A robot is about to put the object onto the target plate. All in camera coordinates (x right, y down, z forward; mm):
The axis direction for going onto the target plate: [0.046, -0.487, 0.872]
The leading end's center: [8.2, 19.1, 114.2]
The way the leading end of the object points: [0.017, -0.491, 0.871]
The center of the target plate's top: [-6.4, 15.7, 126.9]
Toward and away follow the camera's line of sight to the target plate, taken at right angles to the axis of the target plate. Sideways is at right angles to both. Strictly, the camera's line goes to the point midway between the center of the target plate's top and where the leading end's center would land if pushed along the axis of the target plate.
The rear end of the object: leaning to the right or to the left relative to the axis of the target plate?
Right
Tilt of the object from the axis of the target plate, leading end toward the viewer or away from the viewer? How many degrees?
0 degrees
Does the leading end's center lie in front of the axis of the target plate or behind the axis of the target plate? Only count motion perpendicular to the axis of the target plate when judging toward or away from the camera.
In front
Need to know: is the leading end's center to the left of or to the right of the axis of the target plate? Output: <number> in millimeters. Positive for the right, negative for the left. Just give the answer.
15.0
